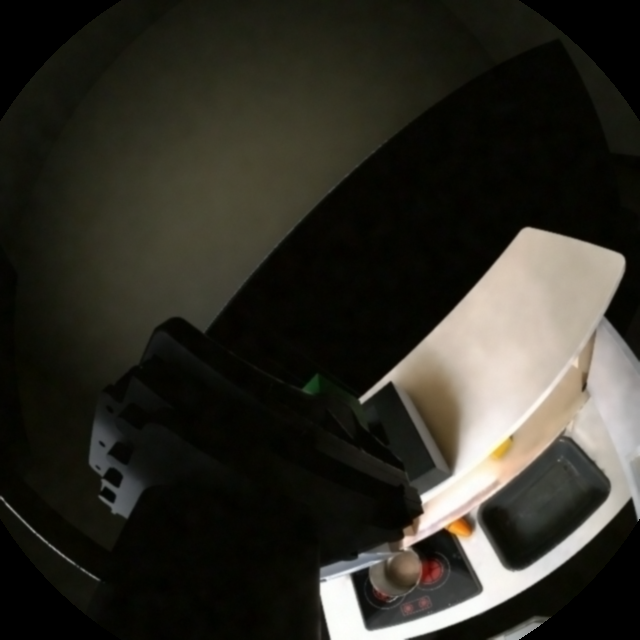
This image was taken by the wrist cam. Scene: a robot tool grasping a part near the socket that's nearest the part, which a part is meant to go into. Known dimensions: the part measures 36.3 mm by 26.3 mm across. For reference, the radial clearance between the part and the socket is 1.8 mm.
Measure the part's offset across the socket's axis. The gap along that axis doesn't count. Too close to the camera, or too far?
Too close.

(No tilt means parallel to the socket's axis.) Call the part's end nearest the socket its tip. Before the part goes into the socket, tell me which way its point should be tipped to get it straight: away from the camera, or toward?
Away

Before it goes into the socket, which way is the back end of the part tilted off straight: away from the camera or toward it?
The back end is tilted 9° away from the camera.

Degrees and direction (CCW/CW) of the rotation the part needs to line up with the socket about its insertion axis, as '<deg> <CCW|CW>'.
3 CW

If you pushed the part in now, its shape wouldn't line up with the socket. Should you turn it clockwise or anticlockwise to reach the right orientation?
Turn it clockwise.

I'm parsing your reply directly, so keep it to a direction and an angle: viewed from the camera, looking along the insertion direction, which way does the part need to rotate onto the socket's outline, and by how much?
clockwise 3°

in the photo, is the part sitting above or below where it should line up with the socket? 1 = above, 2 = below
2

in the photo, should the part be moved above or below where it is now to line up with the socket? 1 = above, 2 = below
1

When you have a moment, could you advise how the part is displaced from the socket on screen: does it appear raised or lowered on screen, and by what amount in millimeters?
Lowered, 1.9 mm
